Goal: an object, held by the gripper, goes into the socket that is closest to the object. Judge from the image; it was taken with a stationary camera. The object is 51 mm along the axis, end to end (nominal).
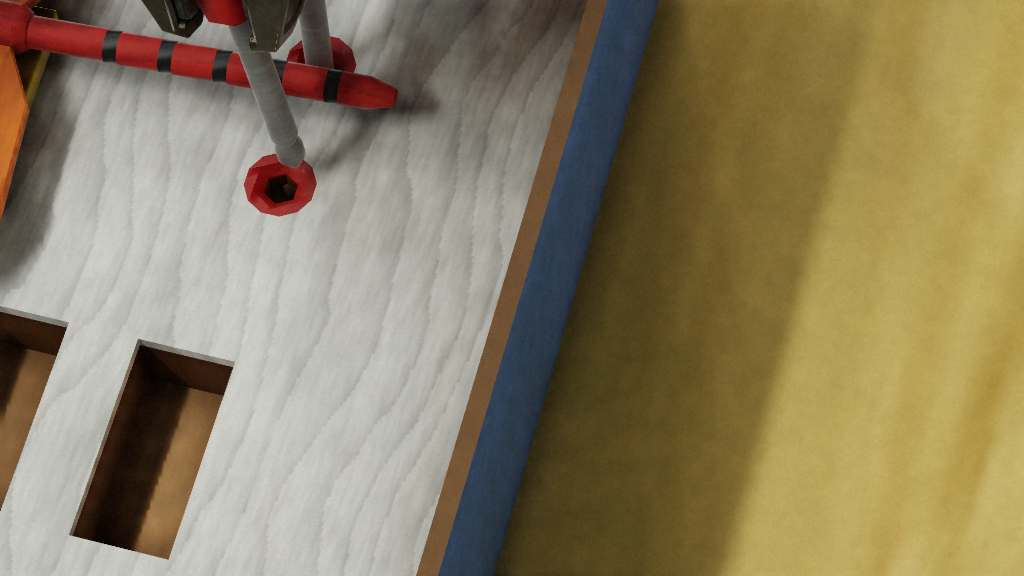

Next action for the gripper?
Tilt the object's top 6° right and 5° to the near side, pivoting on its bottom. Move the object 2.6 mm left and 1.0 mm to the near side. Then slide it straight in.
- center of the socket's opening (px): (280, 184)
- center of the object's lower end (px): (295, 164)
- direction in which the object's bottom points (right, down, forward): [0.14, 0.50, 0.85]
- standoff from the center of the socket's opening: 3.3 mm
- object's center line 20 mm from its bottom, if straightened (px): (283, 92)
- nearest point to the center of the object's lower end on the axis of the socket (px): (278, 173)
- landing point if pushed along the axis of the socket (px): (297, 175)
